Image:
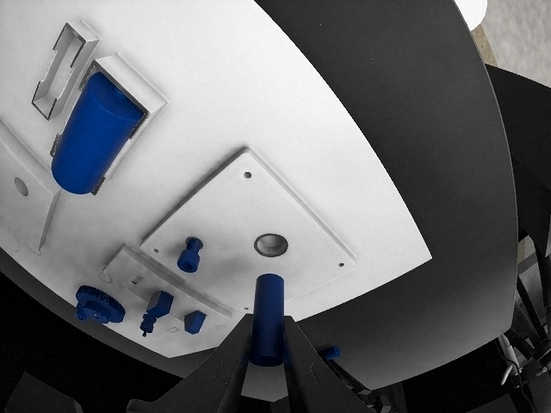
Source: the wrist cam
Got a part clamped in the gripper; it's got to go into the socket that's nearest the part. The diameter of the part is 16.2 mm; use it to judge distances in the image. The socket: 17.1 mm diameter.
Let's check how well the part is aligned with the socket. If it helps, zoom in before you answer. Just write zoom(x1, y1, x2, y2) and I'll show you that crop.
zoom(180, 220, 370, 410)
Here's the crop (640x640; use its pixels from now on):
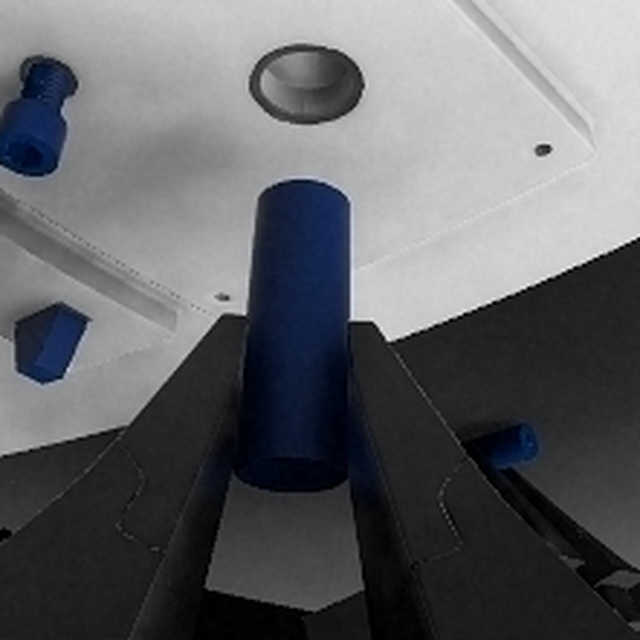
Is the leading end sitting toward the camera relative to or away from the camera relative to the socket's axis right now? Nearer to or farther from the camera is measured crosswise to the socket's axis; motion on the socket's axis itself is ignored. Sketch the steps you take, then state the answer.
Leading end at [303, 205], socket at [306, 85]
Gap along the axis ≈ 21.7 mm
Pushed straight in, it lands at [307, 113]
Its miss has a component of 27.2 px away from the camera
Scale that way ≈ 3.67 px/mm
Offset = 27.2 / 3.67 = 7.4 mm
Final answer: away
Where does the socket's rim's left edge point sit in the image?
[259, 83]
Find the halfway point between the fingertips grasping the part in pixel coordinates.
[305, 330]
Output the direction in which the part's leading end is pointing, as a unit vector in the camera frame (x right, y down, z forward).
[0.03, -0.61, 0.79]
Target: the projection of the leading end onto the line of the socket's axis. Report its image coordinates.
[302, 179]
